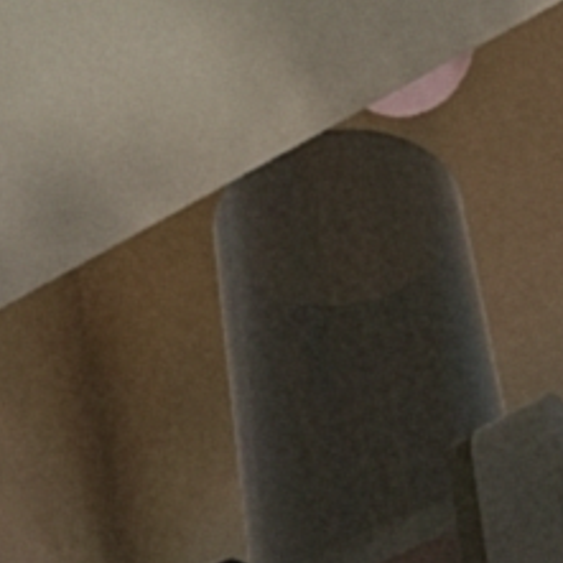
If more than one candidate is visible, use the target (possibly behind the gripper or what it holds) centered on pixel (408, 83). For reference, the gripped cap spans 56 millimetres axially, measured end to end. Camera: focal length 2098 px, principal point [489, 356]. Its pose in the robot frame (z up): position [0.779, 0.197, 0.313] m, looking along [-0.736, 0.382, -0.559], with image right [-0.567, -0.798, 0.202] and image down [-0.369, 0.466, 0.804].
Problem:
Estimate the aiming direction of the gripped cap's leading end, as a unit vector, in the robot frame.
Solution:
[-0.12, 0.03, -0.99]

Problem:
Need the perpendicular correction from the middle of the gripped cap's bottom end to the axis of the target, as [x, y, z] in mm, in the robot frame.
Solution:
[-5.6, -5.6, 0.0]

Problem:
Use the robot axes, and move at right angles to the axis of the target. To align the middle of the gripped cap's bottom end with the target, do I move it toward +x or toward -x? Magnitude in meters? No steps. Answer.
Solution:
0.0056 m -x

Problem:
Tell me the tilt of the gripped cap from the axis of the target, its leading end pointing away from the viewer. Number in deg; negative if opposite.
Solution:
7

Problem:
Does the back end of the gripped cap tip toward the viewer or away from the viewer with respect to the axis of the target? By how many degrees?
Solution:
7° toward

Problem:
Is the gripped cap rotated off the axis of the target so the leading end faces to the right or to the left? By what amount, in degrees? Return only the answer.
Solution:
2° right

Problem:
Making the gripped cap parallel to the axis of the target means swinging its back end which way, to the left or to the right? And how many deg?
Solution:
2° right

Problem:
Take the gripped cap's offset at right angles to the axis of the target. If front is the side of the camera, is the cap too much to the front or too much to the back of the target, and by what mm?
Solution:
Too much to the front, 2.1 mm.
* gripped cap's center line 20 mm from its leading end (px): [371, 426]
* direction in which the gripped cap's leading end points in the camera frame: [-0.16, -0.74, 0.66]
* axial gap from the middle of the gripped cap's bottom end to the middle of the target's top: 0.0137 m
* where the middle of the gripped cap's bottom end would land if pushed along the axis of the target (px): [310, 87]
